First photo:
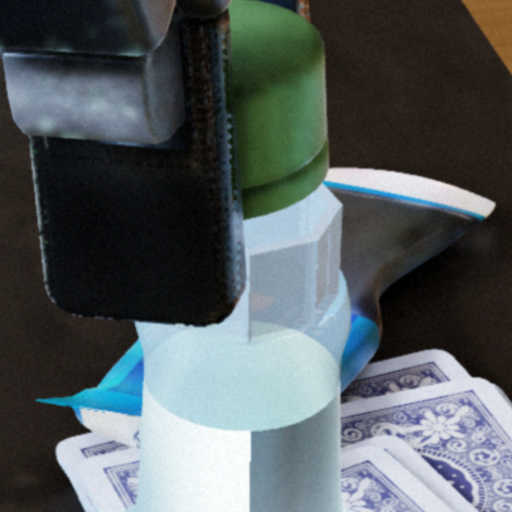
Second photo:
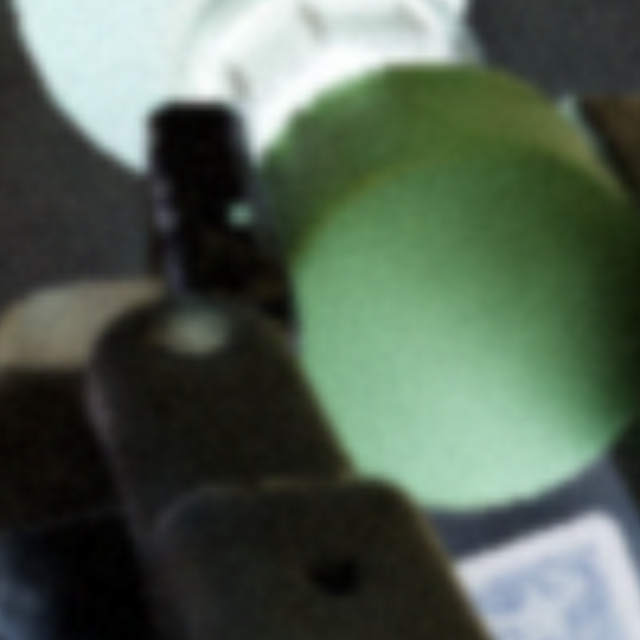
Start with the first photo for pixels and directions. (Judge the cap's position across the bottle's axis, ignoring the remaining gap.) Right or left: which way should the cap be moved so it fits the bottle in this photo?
right
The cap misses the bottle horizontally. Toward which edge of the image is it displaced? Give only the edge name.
left
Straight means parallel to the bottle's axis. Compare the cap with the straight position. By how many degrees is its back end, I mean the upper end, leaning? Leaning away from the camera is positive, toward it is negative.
+4°
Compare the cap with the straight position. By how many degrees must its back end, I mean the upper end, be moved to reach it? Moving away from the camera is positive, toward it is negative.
-4°
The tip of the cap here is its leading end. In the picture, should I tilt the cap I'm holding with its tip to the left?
Yes
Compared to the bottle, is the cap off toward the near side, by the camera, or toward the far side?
Toward the near side, 1.5 mm.
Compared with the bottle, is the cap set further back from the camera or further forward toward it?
Further forward
